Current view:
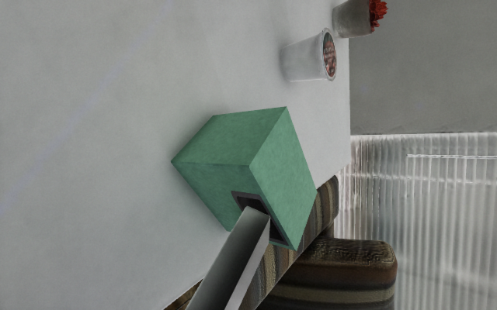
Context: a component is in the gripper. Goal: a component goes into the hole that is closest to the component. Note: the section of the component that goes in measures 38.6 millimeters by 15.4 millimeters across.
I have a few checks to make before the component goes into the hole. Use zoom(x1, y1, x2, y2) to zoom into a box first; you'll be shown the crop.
zoom(160, 150, 320, 310)
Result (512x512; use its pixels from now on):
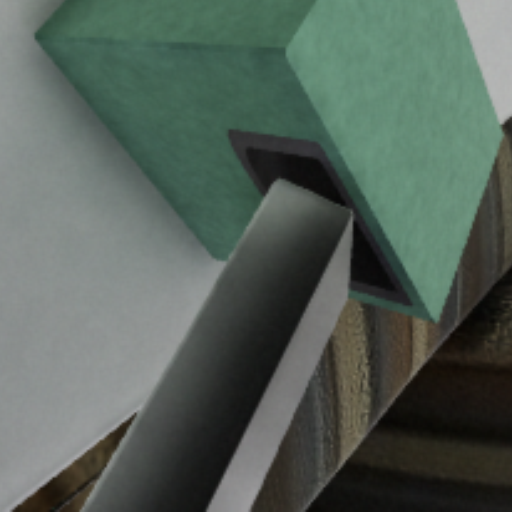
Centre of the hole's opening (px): (320, 222)
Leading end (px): (313, 238)
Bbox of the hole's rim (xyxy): [235, 145, 398, 293]
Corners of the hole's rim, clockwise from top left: (235, 145), (319, 158), (398, 293), (321, 272)
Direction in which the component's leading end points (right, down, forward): [0.47, -0.69, 0.55]
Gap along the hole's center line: 3.2 mm
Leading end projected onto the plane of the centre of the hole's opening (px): (320, 222)
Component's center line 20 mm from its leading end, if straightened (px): (261, 343)

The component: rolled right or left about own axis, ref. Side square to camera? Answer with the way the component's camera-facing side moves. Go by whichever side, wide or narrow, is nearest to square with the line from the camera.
Left

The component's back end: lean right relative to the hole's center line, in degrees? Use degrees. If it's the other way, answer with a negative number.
-1.4

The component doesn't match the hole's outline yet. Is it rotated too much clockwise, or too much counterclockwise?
It's rotated too much clockwise.
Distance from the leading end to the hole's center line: 0.2 mm
